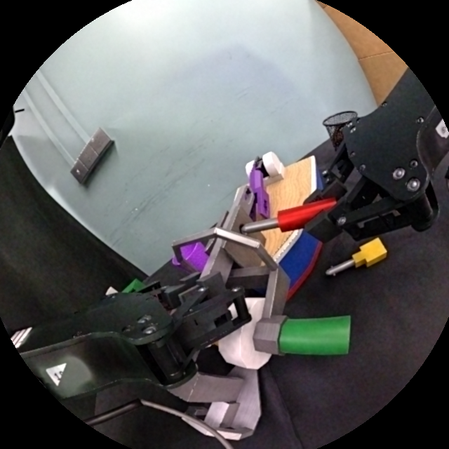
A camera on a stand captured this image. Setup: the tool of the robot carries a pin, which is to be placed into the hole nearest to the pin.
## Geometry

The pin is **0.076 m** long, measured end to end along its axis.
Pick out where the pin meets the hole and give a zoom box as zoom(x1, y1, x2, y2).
zoom(210, 190, 310, 290)
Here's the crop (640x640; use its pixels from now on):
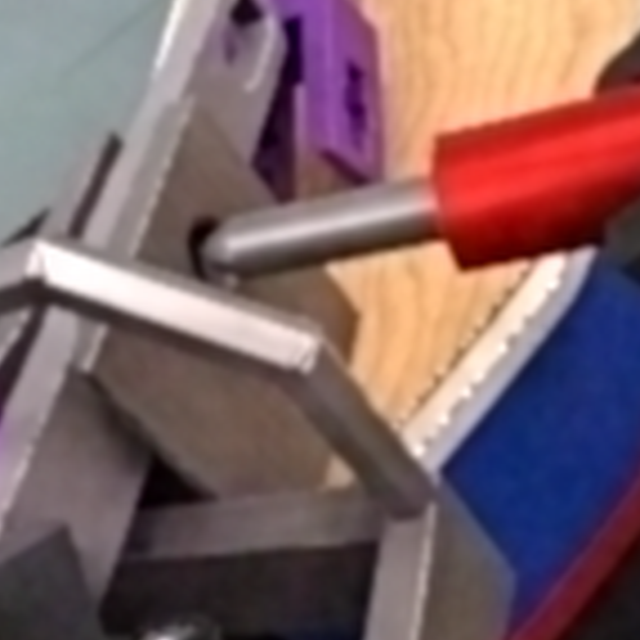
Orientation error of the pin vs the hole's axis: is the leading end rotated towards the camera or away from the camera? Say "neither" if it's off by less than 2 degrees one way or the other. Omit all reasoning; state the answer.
towards
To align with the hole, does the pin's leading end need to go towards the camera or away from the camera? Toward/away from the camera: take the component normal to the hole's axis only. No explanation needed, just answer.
away
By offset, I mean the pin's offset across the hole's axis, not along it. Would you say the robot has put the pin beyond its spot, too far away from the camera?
No
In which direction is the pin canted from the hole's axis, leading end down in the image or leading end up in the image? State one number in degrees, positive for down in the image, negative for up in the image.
-3
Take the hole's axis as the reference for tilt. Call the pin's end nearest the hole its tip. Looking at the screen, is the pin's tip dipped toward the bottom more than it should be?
No
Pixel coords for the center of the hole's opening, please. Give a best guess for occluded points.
(212, 254)
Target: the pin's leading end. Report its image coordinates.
(211, 255)
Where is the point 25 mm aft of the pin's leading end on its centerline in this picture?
(389, 218)
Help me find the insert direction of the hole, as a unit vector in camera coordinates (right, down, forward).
[-0.74, 0.24, 0.63]
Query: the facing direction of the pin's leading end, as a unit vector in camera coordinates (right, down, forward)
[-0.79, 0.19, 0.58]
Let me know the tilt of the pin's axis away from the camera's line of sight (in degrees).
61
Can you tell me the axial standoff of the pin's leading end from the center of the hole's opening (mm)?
4
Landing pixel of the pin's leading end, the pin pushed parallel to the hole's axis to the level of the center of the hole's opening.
(186, 262)
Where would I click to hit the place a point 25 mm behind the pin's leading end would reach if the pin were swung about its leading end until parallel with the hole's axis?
(381, 207)
